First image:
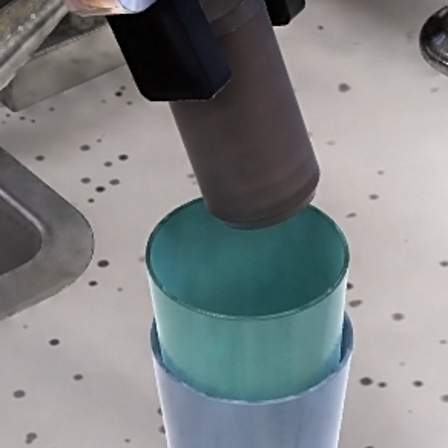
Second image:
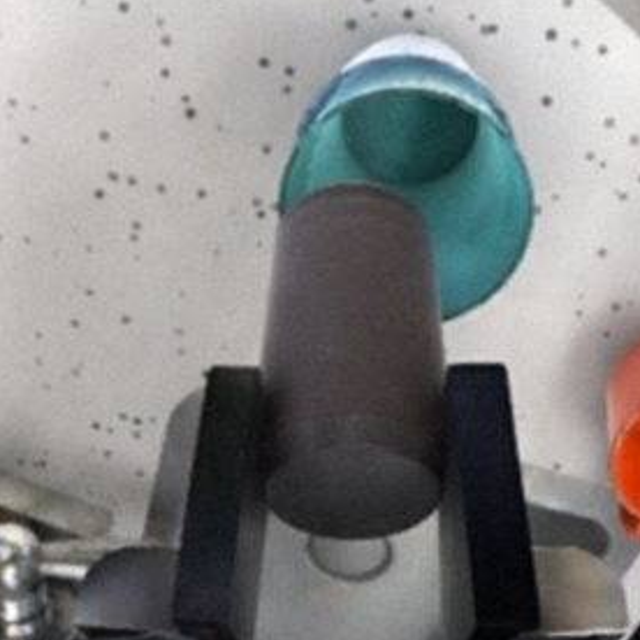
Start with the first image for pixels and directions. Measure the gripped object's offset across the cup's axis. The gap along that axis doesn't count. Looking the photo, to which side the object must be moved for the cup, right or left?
Left
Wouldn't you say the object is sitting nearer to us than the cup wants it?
No
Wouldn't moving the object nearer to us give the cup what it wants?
Yes
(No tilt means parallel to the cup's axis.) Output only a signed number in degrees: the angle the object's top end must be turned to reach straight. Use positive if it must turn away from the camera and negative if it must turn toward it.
-6
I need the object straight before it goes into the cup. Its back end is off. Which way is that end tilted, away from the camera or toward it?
Away from the camera.
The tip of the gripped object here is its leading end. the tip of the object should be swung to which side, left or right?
left
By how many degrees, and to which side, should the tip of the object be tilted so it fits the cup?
16° to the left
